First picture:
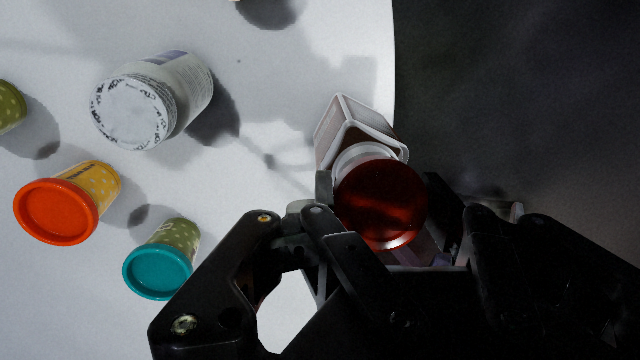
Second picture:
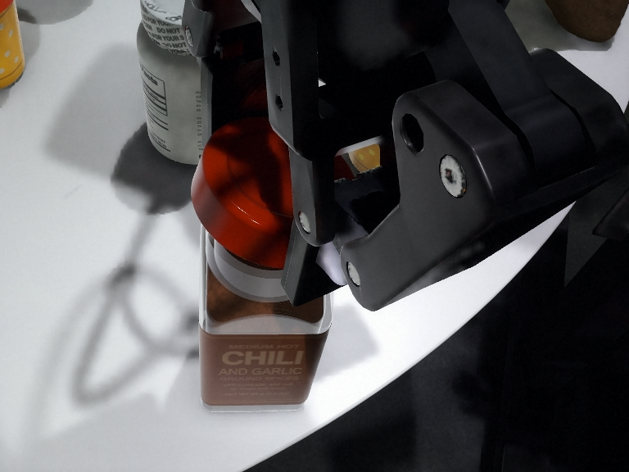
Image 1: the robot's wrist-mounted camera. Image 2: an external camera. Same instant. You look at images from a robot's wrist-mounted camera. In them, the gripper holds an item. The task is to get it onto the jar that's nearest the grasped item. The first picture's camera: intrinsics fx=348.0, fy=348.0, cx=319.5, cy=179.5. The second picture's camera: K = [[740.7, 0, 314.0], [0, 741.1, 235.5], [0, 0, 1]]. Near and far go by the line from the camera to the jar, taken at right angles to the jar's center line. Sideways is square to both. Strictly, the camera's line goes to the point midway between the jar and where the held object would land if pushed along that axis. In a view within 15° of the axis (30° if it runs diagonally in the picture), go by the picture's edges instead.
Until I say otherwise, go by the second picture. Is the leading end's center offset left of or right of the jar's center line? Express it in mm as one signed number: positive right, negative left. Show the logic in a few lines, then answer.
Leading end at [269, 205], jar at [271, 221]
Gap along the axis ≈ 10.7 mm
Pushed straight on, it lands at [266, 226]
Its miss has a component of 4.2 px left
Scale that way ≈ 3.43 px/mm
Offset = 4.2 / 3.43 = 1.2 mm
So: -1.2

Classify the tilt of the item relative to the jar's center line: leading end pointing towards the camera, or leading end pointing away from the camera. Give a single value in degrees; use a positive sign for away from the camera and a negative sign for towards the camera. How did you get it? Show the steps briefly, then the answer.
Leading end at [269, 205]
10 mm back along its center line: [280, 181]
If it were straight, that would be at [271, 183]
The difference has a component of 4.4 px away from the camera
At about 2.98 px/mm, that's 4.4 / 2.98 = 1.5 mm
Its rear end leans asin(1.5 / 10) = 9° that way, so its leading end points towards the camera
So: -9

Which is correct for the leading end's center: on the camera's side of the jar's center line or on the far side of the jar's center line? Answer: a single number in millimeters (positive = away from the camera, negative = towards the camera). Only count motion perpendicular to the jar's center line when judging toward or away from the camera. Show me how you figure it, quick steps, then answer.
The second picture: leading end at [269, 205], jar at [271, 221]
The first picture: leading end at [375, 200], jar at [370, 186]
Let g be the gap along the axis, d the offset away from the second picture's camera, and s the offset to the right in the second picture
s ≈ -1.2 mm
In the second picture it looks 4.5 mm out along the axis: 0.56 g + 0.83 d = 4.5
In the first picture it looks 7.1 mm out along the axis: 0.48 g - 0.73 d - 0.48 s = 7.1
Solving: g = 10.8 mm, d = -1.9 mm
So: -1.9
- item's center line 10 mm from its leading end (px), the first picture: [380, 205]
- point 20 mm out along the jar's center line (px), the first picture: [377, 206]
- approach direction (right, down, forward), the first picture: [-0.04, -0.44, 0.90]
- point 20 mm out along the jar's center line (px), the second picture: [276, 180]
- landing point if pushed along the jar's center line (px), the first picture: [371, 190]
